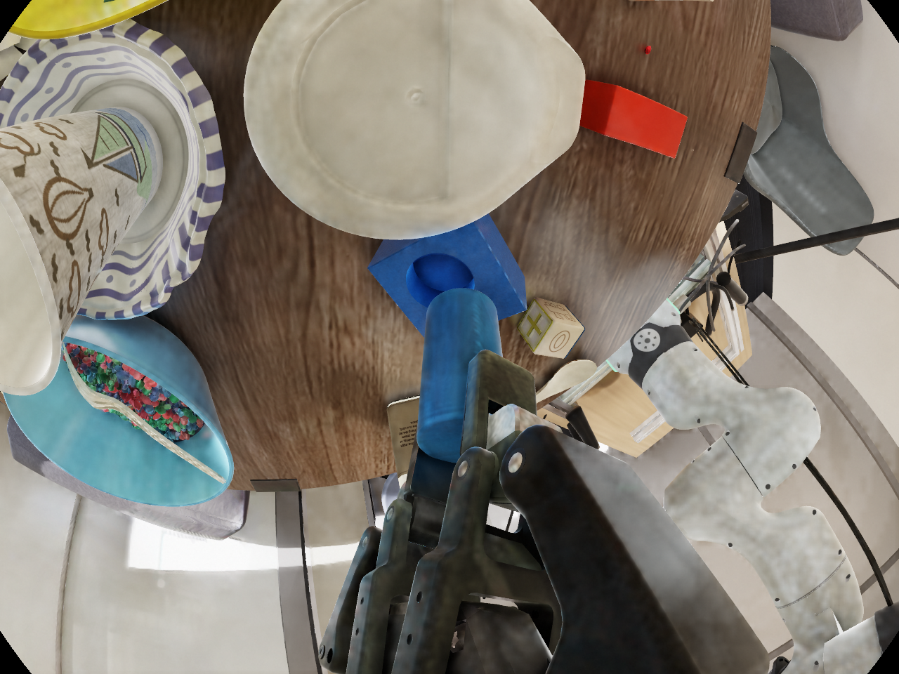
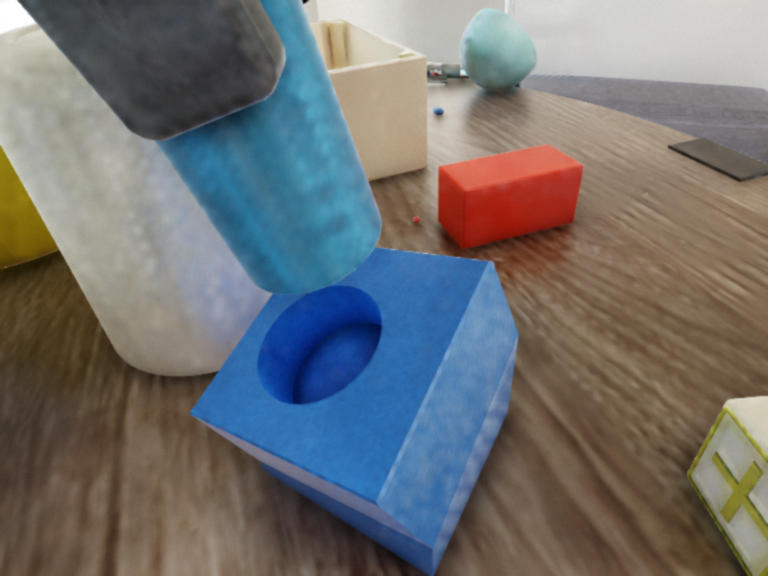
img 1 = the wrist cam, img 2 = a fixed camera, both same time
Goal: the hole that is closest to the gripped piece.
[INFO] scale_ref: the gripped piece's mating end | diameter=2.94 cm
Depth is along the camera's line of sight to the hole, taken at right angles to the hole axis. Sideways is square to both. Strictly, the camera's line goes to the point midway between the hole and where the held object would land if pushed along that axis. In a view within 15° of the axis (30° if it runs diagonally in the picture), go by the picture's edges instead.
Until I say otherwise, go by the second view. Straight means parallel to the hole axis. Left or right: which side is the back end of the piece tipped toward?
Right

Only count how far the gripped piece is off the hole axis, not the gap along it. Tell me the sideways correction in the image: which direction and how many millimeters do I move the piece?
Left, 12.6 mm

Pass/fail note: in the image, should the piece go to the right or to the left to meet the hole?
To the left

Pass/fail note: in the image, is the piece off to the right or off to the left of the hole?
Off to the right
